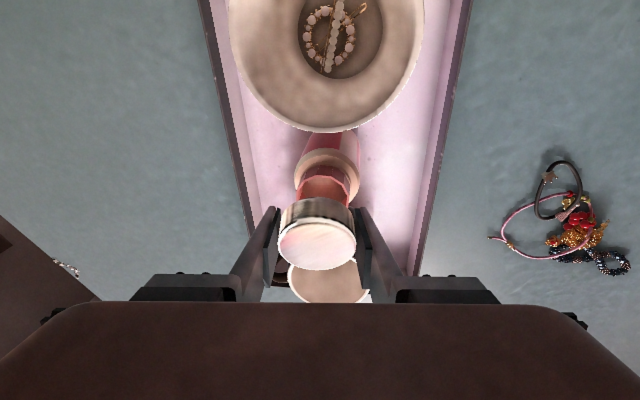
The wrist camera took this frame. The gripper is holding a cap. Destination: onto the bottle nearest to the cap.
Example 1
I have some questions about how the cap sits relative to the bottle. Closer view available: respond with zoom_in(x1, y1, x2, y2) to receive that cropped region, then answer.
zoom_in(230, 120, 380, 270)
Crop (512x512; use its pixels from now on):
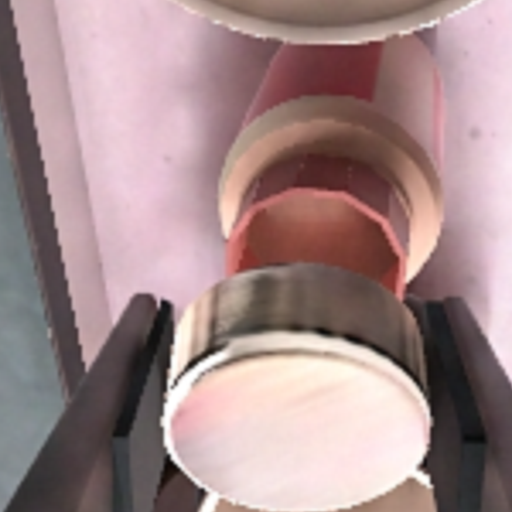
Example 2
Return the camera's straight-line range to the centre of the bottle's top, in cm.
18.3 cm
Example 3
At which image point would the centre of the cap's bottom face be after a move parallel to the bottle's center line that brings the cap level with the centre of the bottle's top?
[316, 268]
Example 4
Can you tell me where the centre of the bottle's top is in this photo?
[314, 270]
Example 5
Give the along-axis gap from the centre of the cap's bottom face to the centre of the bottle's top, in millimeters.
26
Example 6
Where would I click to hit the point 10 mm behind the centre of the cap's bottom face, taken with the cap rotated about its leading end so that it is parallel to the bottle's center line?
[290, 385]
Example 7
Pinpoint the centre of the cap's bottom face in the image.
[298, 348]
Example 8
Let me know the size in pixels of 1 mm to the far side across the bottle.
4.5
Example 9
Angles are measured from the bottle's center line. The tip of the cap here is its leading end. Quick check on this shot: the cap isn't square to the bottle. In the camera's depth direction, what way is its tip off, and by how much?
Toward the camera, 10.8°
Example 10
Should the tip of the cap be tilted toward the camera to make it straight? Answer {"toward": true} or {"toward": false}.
{"toward": false}
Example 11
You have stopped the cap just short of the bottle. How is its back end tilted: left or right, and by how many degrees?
Right, 8.7°
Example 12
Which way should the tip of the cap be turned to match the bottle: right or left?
Right
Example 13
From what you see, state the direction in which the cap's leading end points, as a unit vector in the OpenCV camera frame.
[0.01, -0.69, 0.73]
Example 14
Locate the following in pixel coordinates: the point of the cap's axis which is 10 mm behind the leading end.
[297, 395]
